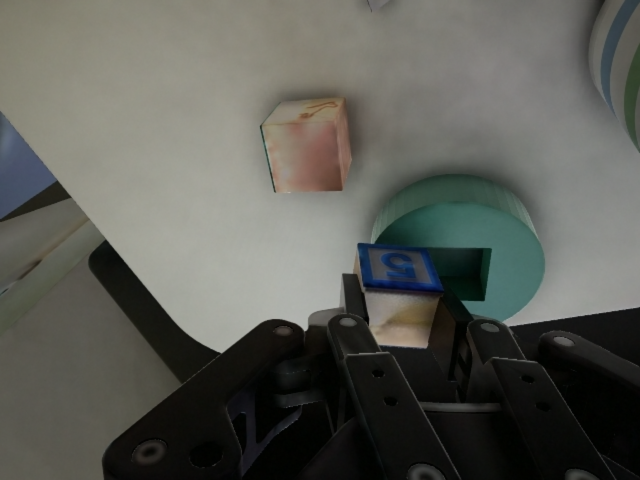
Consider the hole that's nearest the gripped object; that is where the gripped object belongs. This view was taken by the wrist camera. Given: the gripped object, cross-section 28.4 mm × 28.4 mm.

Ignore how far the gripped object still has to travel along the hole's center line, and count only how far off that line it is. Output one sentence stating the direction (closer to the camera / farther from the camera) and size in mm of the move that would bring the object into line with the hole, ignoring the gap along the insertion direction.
Move it 9.4 mm farther from the camera.
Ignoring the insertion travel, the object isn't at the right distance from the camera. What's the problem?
It's too close to the camera.
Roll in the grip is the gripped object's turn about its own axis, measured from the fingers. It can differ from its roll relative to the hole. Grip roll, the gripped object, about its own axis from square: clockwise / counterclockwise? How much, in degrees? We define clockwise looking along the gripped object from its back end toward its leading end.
Clockwise, 2°
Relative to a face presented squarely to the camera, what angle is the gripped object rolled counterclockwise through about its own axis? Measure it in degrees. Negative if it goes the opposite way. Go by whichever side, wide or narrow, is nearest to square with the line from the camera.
-20
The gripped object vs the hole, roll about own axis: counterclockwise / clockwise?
Clockwise
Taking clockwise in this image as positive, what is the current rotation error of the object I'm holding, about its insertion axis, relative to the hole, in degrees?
+12°
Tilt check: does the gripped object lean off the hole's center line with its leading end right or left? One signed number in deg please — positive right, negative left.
-11
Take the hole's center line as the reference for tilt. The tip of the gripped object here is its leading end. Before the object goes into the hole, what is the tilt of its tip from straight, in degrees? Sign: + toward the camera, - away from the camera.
-3°
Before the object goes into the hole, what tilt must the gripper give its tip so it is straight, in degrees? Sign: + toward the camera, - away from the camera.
+3°
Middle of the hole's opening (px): [451, 275]
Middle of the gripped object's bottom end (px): [386, 273]
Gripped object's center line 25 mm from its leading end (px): [395, 312]
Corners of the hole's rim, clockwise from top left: [417, 247], [492, 248], [484, 301], [416, 298]
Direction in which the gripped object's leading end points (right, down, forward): [0.01, -0.52, 0.86]
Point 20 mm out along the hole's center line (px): [455, 307]
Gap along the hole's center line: 10.3 mm
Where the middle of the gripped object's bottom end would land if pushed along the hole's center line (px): [387, 258]
